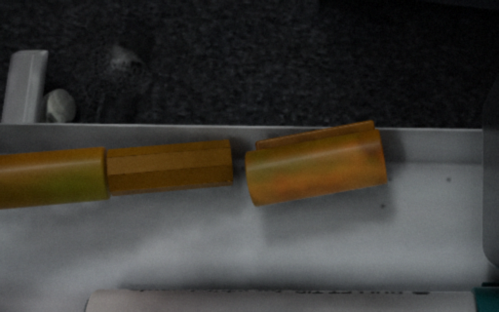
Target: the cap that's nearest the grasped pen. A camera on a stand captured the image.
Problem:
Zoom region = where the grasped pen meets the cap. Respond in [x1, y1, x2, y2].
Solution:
[50, 60, 300, 310]
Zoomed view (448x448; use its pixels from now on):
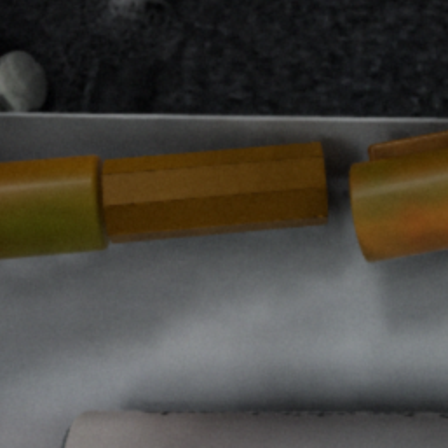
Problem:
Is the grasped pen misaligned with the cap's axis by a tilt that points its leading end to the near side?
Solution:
no
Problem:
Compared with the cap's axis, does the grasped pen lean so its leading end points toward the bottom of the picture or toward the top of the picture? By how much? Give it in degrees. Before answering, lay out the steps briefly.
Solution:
Leading end at (323, 183)
50 mm back along its center line: (18, 209)
If it were straight, that would be at (44, 230)
The difference has a component of 23.1 px toward the top of the picture
At about 5.97 px/mm, that's 23.1 / 5.97 = 3.9 mm
Its back end leans asin(3.9 / 50) = 4° that way, so its leading end points toward the bottom of the picture
Answer: 4° down
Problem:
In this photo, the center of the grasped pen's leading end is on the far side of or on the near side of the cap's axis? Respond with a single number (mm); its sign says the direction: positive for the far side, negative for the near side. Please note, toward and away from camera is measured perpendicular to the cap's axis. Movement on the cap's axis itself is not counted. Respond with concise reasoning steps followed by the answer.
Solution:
Leading end at (323, 183), cap at (360, 213)
Gap along the axis ≈ 6.0 mm
Pushed straight in, it lands at (358, 177)
Its miss has a component of 4.2 px to the far side
Scale that way ≈ 1.01 px/mm
Offset = 4.2 / 1.01 = 4.2 mm
Answer: +4.2
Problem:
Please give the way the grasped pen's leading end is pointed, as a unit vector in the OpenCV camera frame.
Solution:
[0.99, -0.08, 0.09]
